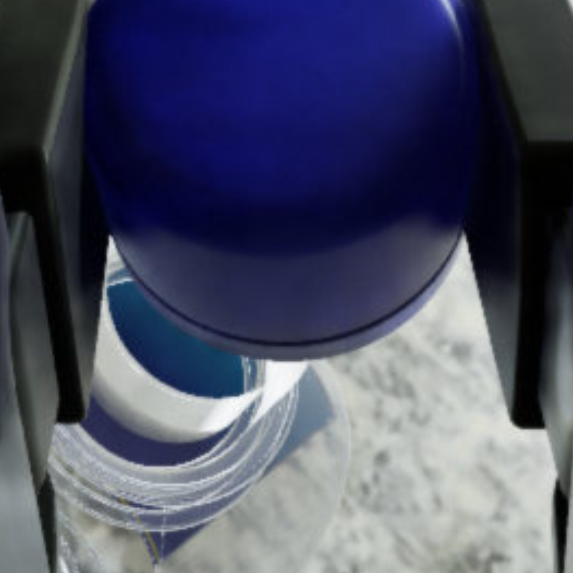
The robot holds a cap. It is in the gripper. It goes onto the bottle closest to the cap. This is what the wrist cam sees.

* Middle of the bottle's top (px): [206, 297]
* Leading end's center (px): [284, 189]
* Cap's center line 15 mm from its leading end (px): [275, 102]
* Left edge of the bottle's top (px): [88, 287]
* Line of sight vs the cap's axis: 26°
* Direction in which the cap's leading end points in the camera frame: [0.15, 0.56, 0.82]
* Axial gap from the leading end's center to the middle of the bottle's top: 30.6 mm
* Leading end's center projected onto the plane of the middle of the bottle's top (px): [190, 316]
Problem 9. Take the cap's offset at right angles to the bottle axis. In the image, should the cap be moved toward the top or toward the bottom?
Top
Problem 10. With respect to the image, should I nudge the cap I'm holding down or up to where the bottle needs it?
up
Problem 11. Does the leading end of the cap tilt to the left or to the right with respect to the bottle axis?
Right
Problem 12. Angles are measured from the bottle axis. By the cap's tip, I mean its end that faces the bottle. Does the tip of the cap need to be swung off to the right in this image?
No.
